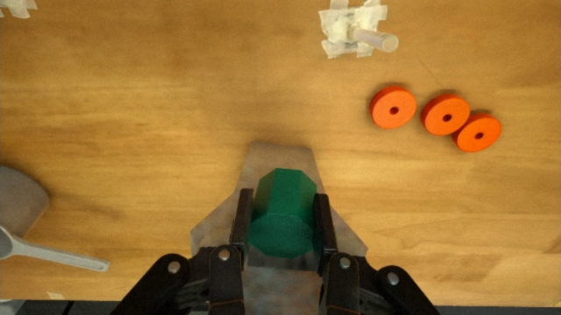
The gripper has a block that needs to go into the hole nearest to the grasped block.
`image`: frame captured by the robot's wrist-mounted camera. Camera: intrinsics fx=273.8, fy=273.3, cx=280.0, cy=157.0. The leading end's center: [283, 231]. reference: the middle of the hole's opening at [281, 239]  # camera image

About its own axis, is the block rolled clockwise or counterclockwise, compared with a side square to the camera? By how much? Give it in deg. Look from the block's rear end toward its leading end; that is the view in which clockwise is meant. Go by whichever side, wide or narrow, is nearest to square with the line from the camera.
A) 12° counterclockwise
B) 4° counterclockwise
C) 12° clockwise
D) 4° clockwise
D
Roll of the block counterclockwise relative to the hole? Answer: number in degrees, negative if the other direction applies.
-6
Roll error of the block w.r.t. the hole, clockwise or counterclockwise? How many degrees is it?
Clockwise, 6°
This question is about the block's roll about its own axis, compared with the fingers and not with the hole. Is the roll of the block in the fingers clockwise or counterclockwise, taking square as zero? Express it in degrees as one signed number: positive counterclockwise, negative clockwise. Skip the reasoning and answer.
-6
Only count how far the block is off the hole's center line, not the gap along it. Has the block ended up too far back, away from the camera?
Yes
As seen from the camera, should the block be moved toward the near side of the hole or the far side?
near
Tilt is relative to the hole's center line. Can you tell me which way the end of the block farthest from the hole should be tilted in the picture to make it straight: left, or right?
Right
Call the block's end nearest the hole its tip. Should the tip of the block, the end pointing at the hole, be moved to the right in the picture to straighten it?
No
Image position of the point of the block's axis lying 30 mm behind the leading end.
[284, 198]
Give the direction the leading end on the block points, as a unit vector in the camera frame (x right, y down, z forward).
[-0.03, 0.80, 0.59]
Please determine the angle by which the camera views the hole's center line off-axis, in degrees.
38°
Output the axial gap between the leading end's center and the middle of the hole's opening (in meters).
0.0039 m
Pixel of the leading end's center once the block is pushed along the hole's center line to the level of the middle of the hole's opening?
[282, 235]
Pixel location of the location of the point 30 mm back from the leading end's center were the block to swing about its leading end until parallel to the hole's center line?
[290, 199]
